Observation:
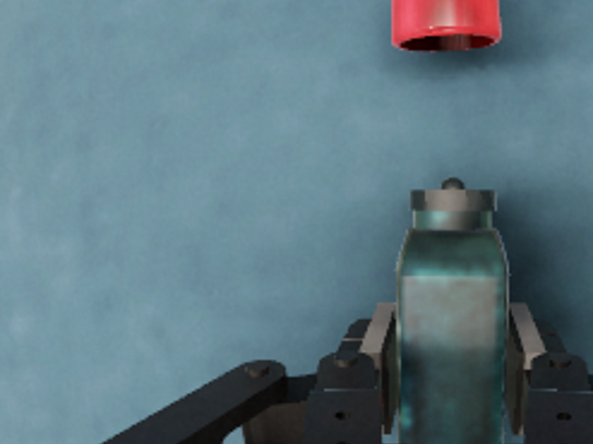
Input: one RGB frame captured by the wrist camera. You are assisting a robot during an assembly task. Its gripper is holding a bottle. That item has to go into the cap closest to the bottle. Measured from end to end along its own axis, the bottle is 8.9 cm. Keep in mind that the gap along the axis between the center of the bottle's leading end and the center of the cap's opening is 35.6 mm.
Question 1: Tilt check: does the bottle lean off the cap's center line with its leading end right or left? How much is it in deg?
Right, 3°

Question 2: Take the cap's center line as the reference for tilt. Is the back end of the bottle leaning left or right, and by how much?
Left, 3°
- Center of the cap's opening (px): (446, 43)
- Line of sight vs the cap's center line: 80°
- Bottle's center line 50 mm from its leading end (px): (451, 358)
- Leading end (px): (453, 176)

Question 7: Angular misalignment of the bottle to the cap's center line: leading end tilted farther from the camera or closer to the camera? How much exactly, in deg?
Farther, 7°

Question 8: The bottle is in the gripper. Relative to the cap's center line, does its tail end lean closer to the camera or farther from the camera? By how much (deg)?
Closer, 7°
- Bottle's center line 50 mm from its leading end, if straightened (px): (461, 351)

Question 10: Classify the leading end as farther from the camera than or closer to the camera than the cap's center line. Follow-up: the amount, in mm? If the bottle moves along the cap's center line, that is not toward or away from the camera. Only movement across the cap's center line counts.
Hard to tell from this view: somewhere between 4 mm closer and 12 mm farther. A closer look or another angle would help.
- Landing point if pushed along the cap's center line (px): (446, 45)
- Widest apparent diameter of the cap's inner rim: 94 px
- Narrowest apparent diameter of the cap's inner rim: 16 px
